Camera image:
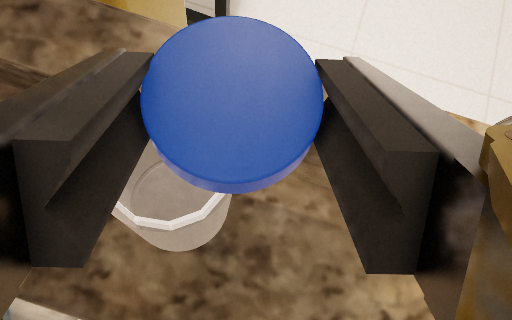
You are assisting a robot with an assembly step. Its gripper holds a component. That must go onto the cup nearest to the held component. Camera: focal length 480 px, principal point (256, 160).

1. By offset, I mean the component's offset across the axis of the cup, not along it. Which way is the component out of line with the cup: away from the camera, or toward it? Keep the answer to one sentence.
It is out of line away from the camera.
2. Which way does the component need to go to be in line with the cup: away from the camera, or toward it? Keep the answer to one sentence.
It needs to go toward the camera.
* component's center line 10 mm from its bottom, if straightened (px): (233, 93)
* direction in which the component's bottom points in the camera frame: [-0.05, 0.30, 0.95]
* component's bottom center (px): (232, 110)
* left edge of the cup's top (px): (97, 168)
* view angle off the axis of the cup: 19.9 deg
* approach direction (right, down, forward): [-0.07, 0.32, 0.94]
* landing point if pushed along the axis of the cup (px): (231, 137)
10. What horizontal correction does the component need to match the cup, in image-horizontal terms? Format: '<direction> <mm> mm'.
left 20.4 mm
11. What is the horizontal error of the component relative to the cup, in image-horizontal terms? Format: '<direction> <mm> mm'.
right 20.4 mm
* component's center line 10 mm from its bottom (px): (232, 94)
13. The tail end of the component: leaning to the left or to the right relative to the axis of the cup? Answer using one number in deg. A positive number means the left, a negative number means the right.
+1.5
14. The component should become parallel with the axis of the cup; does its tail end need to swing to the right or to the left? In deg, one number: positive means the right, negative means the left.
+1.5
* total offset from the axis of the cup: 20.9 mm
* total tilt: 2.1 deg
